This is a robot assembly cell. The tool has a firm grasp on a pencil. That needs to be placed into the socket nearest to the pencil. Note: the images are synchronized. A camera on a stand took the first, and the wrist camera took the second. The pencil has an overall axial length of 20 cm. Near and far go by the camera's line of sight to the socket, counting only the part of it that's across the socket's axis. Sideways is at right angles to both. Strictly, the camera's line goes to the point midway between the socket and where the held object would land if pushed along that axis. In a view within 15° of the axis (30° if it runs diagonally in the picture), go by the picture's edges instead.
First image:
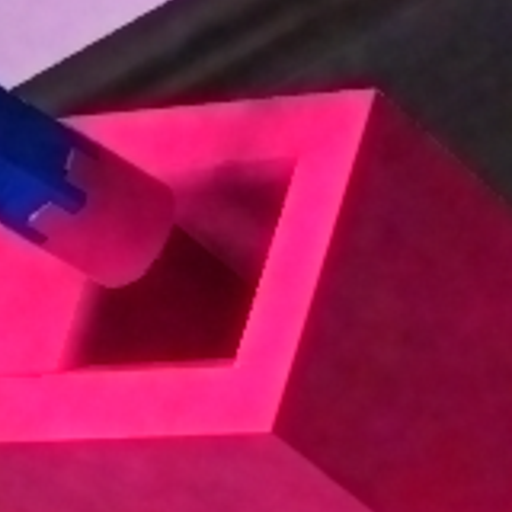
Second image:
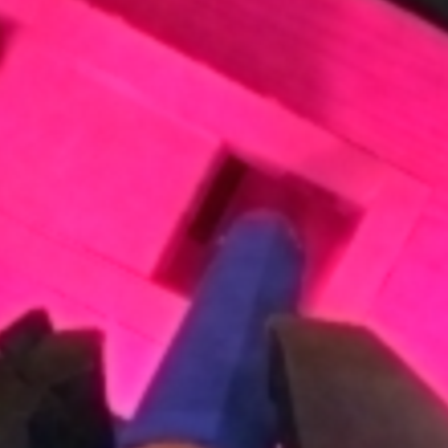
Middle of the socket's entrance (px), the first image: (176, 265)
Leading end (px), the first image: (141, 238)
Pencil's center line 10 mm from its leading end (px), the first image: (57, 188)
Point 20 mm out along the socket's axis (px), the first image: (37, 153)
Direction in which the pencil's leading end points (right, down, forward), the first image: [0.72, 0.46, 0.52]
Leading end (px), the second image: (262, 250)
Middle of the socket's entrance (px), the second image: (257, 245)
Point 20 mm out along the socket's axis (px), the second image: (279, 266)
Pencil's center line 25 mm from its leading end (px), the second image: (256, 269)
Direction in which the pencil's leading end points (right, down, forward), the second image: [0.08, -0.10, 0.99]
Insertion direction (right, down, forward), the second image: [-0.09, -0.14, 0.99]
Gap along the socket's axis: 5 mm
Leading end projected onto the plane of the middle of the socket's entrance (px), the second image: (257, 245)
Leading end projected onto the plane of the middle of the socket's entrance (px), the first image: (175, 266)
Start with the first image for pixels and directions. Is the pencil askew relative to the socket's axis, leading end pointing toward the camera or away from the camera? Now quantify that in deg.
7° toward
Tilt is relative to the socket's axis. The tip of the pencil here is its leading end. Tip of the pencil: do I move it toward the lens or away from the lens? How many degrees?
Away from the lens, 7°
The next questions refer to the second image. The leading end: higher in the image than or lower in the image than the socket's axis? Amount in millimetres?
0 mm
